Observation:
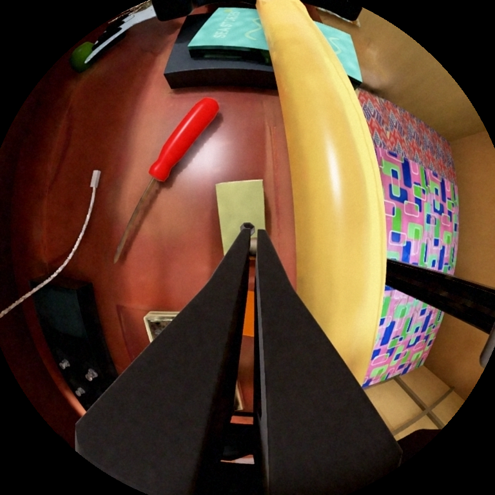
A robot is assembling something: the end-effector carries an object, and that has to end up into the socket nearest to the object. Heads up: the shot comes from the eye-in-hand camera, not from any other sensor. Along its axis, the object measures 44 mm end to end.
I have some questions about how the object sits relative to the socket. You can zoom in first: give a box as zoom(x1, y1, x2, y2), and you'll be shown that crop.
zoom(210, 200, 310, 300)
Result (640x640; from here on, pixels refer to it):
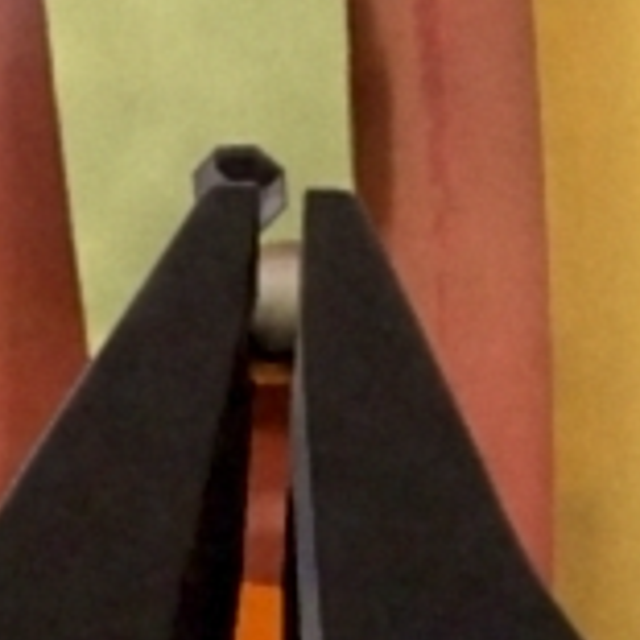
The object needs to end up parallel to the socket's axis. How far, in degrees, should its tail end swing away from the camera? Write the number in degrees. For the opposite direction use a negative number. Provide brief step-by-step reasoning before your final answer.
Leading end at (283, 282)
30 mm back along its center line: (276, 324)
If it were straight, that would be at (258, 455)
The difference has a component of 122.4 px toward the camera
At about 13.92 px/mm, that's 122.4 / 13.92 = 8.8 mm
Its tail end leans asin(8.8 / 30) = 17° that way, so its leading end points away from the camera
Answer: +17
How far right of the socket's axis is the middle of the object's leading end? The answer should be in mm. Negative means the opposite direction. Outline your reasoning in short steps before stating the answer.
Leading end at (283, 282), socket at (239, 190)
Gap along the axis ≈ 29.9 mm
Pushed straight in, it lands at (298, 182)
Its miss has a component of 55.5 px right
Scale that way ≈ 8.92 px/mm
Offset = 55.5 / 8.92 = 6.2 mm
Answer: +6.2
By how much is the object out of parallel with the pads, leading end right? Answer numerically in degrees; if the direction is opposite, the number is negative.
0
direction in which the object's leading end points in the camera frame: [0.05, -0.11, 0.99]
